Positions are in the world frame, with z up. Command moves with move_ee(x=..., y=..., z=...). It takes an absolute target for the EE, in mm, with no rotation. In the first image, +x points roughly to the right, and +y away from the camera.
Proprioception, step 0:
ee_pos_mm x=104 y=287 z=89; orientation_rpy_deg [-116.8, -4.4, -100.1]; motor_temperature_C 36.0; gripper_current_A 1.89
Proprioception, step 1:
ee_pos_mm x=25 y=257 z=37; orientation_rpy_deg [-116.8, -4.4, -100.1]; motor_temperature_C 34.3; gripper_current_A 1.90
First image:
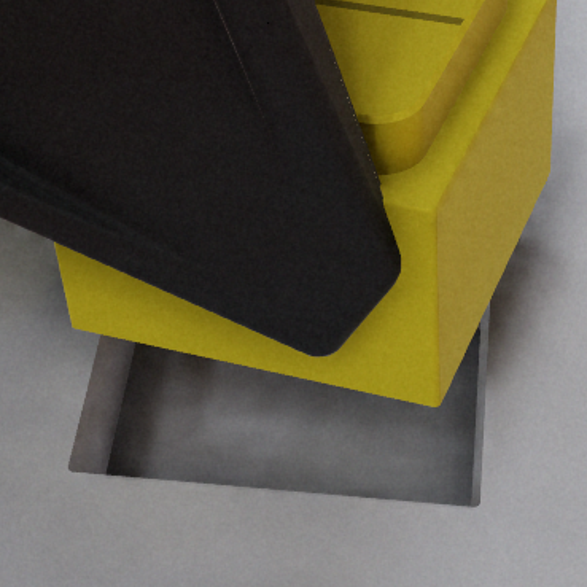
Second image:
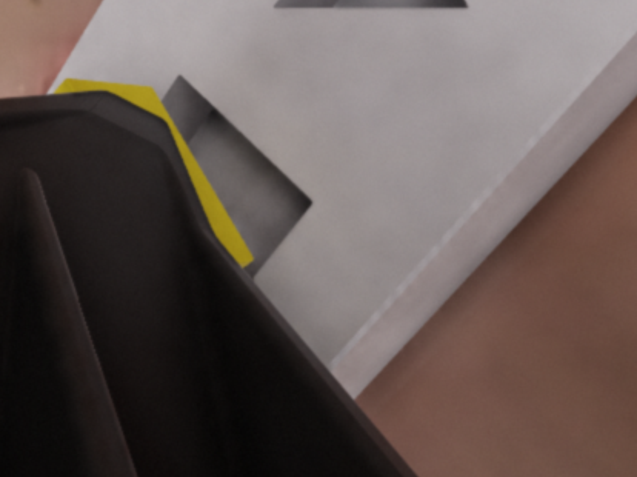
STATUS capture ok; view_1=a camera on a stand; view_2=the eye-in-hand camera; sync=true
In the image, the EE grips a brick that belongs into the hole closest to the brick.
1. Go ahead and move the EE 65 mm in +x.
move_ee(x=90, y=257, z=37)
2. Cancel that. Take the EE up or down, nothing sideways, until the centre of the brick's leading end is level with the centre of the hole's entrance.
move_ee(x=25, y=257, z=30)
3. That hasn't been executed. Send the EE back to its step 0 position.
move_ee(x=104, y=287, z=89)
